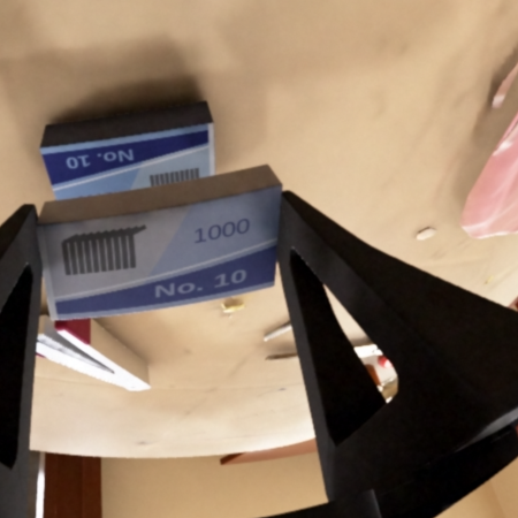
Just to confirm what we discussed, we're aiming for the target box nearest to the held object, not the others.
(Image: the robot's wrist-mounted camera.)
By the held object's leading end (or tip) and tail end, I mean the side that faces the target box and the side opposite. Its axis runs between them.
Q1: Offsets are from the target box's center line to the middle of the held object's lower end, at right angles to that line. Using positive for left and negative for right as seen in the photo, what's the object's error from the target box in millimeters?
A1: -5.9 mm
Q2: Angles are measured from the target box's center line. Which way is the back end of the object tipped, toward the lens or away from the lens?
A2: Toward the lens
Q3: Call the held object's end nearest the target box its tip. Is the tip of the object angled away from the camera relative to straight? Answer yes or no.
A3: yes
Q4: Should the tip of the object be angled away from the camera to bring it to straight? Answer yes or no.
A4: no
